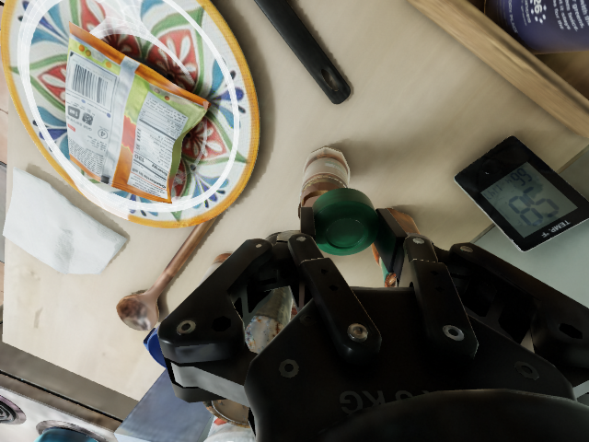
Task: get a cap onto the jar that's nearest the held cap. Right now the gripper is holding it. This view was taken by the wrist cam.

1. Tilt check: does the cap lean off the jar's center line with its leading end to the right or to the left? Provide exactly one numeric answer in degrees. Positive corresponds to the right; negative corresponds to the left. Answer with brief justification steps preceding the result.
Leading end at (341, 215)
10 mm back along its center line: (343, 224)
If it were straight, that would be at (341, 222)
The difference has a component of 1.7 px to the right
At about 1.68 px/mm, that's 1.7 / 1.68 = 1.0 mm
Its back end leans asin(1.0 / 10) = 6° that way, so its leading end points to the left
So: -6

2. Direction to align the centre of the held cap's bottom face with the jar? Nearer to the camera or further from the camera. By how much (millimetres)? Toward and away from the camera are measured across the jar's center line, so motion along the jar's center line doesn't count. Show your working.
Leading end at (341, 215), jar at (322, 213)
Gap along the axis ≈ 17.9 mm
Pushed straight on, it lands at (340, 203)
Its miss has a component of 10.6 px nearer to the camera
Scale that way ≈ 1.28 px/mm
Offset = 10.6 / 1.28 = 8.3 mm
So: further, 8.3 mm

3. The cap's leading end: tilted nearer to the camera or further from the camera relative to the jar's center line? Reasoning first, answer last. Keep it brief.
If it were straight, the cap would be seen about 27° from end-on
It's seen about 36° from end-on
Its back end leans 36 - 27 = 9° further from the camera, so its leading end points nearer to the camera
So: nearer

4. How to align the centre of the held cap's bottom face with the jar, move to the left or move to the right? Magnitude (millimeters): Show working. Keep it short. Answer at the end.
Leading end at (341, 215), jar at (322, 213)
Gap along the axis ≈ 17.9 mm
Pushed straight on, it lands at (340, 203)
Its miss has a component of 18.6 px to the right
Scale that way ≈ 1.43 px/mm
Offset = 18.6 / 1.43 = 13.0 mm
So: left, 13.0 mm
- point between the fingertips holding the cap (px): (341, 221)
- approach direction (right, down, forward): [0.13, -0.48, 0.87]
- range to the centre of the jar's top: 19.5 cm
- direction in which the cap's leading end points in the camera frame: [0.02, -0.60, 0.80]
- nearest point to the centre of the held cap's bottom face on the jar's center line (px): (320, 225)
